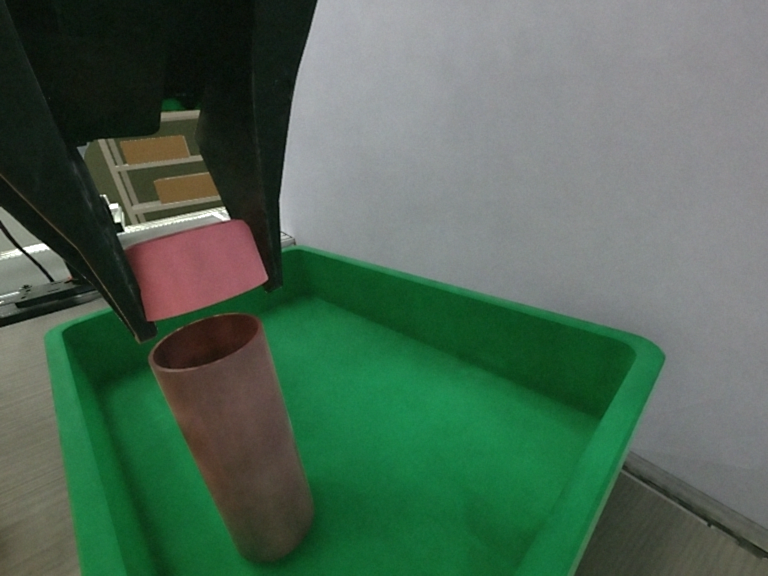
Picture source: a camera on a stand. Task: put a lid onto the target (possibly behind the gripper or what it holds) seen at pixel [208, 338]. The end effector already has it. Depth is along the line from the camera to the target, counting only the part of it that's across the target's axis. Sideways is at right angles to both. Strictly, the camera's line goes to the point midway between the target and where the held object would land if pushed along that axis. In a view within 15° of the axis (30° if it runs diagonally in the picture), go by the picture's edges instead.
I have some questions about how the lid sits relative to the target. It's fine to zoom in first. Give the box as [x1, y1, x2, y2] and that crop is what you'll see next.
[80, 150, 360, 430]
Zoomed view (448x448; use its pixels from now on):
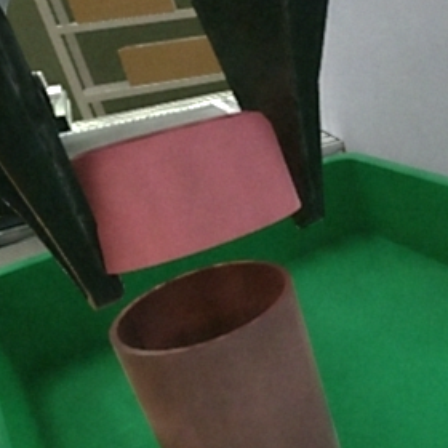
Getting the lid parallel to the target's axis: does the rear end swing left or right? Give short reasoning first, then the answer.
Leading end at (208, 235)
20 mm back along its center line: (174, 154)
If it were straight, that would be at (180, 155)
The difference has a component of 4.5 px left
At about 4.91 px/mm, that's 4.5 / 4.91 = 0.9 mm
Its rear end leans asin(0.9 / 20) = 3° that way, so its leading end points right
=> Right
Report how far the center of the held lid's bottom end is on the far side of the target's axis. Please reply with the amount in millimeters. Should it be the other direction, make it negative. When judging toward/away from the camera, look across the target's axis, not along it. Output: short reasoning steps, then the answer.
Leading end at (208, 235), target at (205, 301)
Gap along the axis ≈ 16.0 mm
Pushed straight on, it lands at (228, 292)
Its miss has a component of 1.1 px away from the camera
Scale that way ≈ 1.76 px/mm
Offset = 1.1 / 1.76 = 0.6 mm
=> 0.6
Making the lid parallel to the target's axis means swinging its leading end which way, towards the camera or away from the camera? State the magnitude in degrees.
Away, 14 deg
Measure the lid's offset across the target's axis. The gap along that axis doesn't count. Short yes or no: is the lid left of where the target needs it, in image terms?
No
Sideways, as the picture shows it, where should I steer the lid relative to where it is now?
Further left
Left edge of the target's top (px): (108, 334)
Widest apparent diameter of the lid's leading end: 208 px
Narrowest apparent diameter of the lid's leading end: 21 px
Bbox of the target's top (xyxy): [109, 260, 290, 355]
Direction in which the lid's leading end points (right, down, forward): [0.27, 0.94, 0.23]
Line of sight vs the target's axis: 64 deg
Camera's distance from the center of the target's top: 15.6 cm
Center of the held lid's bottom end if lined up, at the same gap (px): (183, 243)
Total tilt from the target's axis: 14 deg
